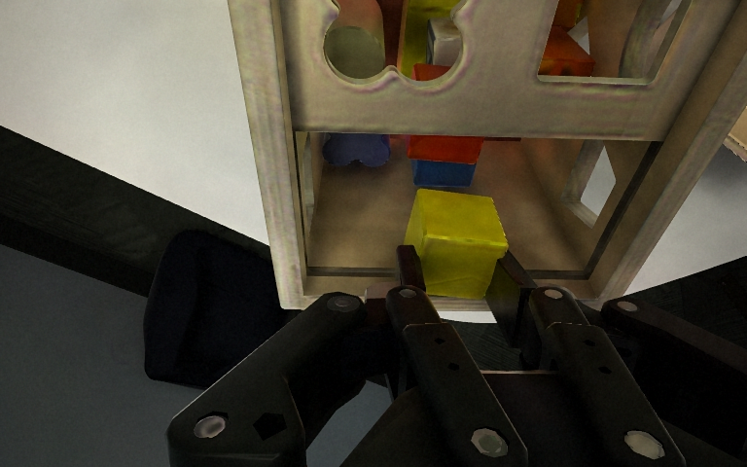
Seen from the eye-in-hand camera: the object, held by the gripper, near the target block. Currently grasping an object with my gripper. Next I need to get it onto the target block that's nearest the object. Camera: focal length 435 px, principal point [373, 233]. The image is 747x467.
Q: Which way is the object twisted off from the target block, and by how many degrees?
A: Clockwise, 6°
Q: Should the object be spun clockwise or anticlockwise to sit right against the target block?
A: anticlockwise
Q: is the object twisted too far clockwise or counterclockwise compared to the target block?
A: clockwise
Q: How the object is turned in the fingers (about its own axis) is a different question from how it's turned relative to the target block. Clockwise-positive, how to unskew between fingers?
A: -7°
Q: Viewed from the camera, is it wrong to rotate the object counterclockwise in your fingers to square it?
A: No
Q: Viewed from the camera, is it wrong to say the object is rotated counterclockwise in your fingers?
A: Yes
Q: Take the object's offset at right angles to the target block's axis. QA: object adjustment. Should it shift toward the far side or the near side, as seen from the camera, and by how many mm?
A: Far side, 2.7 mm
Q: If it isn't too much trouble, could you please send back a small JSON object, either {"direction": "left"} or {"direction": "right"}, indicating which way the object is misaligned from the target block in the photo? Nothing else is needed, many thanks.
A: {"direction": "left"}
